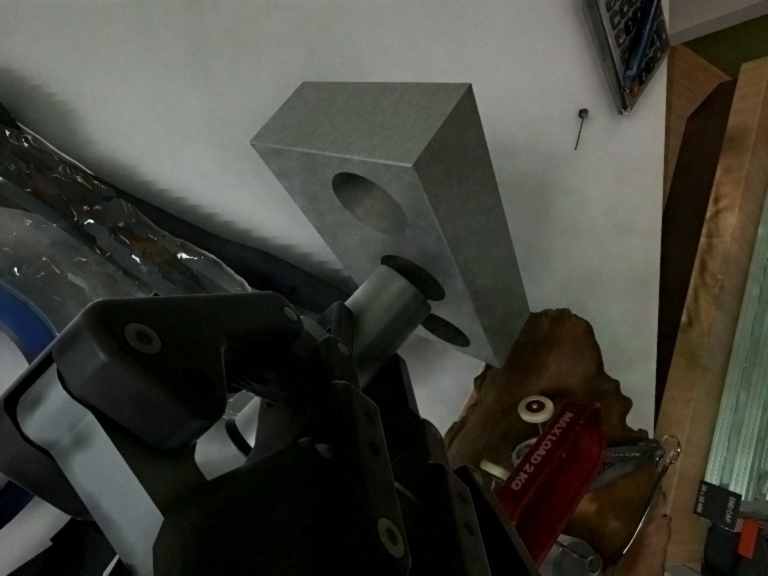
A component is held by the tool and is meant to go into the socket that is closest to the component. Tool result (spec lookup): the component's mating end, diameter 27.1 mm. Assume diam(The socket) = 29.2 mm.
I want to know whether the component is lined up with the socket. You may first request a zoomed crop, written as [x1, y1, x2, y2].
[320, 220, 490, 390]
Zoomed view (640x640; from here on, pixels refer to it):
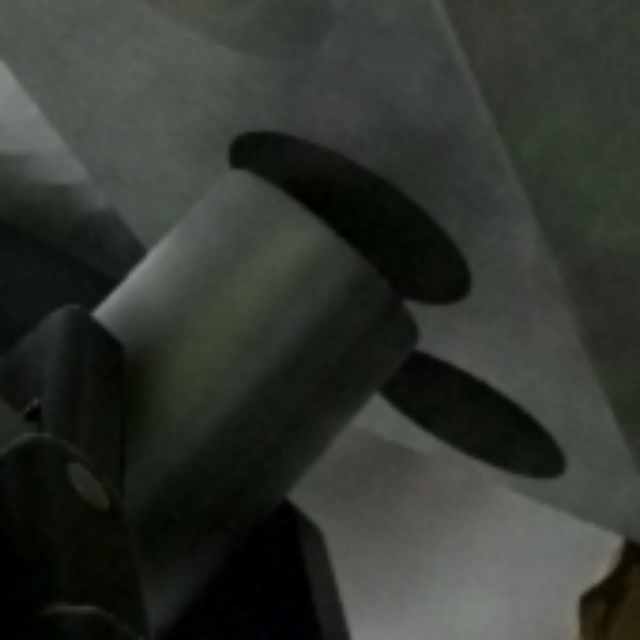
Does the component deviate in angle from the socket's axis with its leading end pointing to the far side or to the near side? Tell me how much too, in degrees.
10 deg to the near side
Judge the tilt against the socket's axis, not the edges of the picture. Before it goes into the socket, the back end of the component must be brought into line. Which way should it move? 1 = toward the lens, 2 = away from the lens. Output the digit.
1
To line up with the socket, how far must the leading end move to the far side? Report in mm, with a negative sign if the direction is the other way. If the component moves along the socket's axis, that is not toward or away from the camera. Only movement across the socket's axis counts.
-2
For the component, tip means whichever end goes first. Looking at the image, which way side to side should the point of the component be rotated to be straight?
Left
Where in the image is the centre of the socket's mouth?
[347, 221]
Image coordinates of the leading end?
[326, 254]
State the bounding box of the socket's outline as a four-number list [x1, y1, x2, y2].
[228, 131, 471, 305]
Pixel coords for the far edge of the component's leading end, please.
[317, 274]
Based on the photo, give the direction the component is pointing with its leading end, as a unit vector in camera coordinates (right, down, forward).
[0.67, -0.73, 0.14]
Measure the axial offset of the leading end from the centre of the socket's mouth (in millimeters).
4
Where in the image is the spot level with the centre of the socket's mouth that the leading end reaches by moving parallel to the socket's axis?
[344, 225]
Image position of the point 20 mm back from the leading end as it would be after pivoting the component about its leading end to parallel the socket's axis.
[225, 411]
